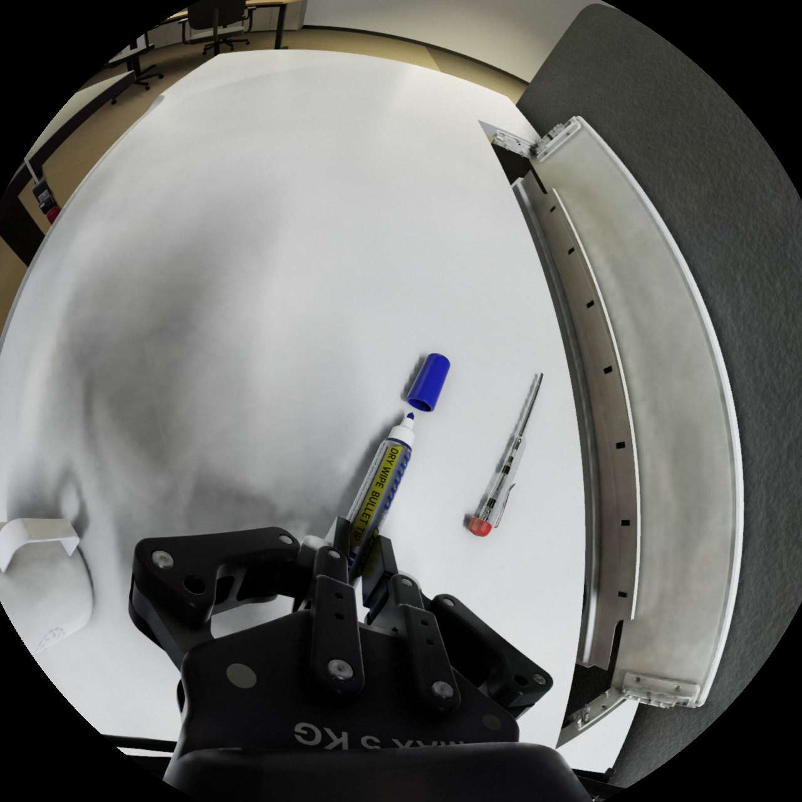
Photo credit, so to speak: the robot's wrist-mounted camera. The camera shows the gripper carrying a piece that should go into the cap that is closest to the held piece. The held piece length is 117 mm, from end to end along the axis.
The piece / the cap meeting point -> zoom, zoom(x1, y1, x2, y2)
zoom(370, 370, 470, 470)
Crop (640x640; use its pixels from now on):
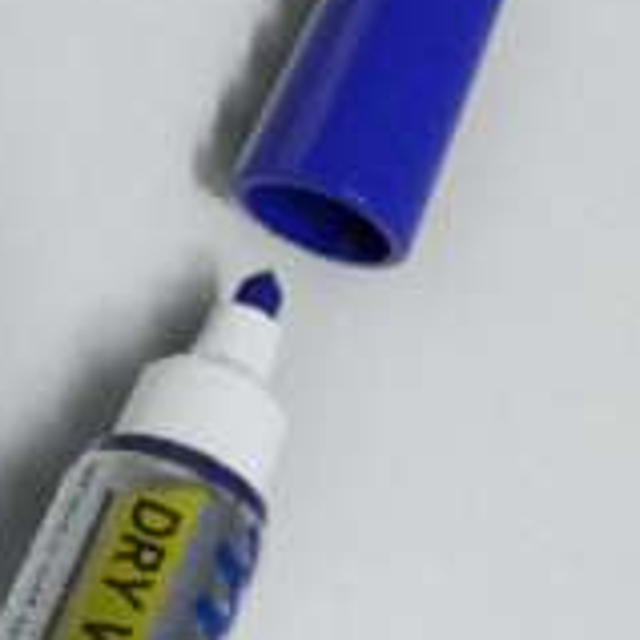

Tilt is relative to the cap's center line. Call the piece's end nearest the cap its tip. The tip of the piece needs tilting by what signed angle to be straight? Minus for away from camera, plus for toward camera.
+12°

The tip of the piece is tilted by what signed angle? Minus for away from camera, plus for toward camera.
-12°

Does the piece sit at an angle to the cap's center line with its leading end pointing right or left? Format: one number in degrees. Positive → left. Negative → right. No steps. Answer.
1
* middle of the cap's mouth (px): (318, 223)
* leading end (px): (272, 267)
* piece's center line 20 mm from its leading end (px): (198, 438)
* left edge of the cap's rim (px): (246, 192)
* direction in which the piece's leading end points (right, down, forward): [0.36, -0.77, 0.53]
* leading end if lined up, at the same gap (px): (292, 282)
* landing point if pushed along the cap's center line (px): (298, 207)
